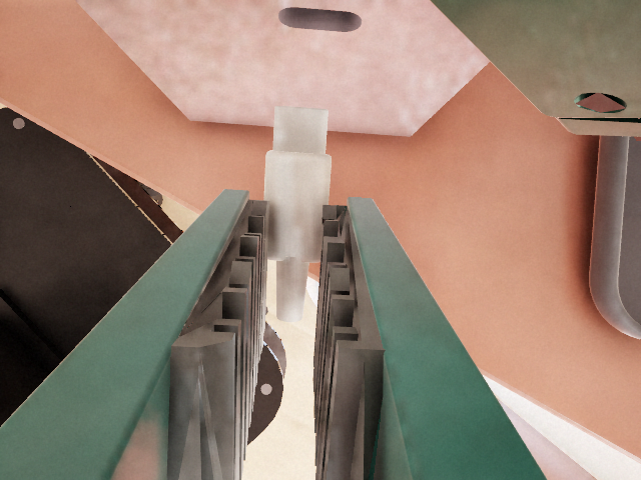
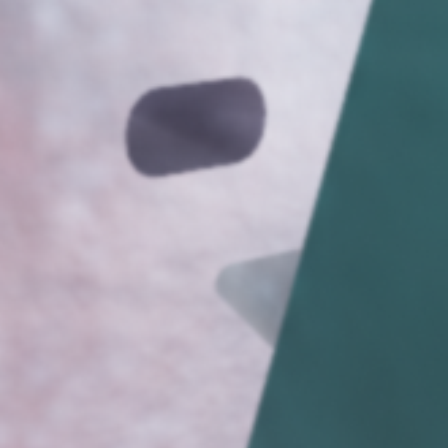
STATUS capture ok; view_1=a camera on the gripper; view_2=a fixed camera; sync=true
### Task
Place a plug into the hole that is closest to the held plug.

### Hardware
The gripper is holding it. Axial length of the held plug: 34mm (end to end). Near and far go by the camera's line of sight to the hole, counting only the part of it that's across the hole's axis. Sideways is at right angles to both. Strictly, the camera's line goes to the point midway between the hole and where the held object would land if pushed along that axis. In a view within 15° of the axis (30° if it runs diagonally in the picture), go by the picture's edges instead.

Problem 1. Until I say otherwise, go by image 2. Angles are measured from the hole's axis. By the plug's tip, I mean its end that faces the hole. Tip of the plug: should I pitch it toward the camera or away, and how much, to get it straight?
Away, 6.4°

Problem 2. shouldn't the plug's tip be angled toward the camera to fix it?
no

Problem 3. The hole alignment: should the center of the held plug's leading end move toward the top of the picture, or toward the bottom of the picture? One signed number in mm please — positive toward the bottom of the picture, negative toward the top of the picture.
-6.4

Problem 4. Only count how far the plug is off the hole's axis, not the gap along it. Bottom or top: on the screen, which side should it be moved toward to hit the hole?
top

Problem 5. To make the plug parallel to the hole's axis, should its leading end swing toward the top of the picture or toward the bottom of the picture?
Down

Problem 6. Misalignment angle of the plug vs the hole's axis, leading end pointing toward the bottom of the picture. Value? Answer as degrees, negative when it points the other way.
-10.3
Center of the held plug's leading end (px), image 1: [301, 107]
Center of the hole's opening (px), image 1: [320, 20]
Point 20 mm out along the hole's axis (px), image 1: [310, 161]
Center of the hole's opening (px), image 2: [198, 126]
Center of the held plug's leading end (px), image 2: [268, 269]
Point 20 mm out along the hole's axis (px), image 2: [405, 214]
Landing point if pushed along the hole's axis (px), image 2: [174, 215]
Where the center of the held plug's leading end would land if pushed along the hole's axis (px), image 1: [306, 37]
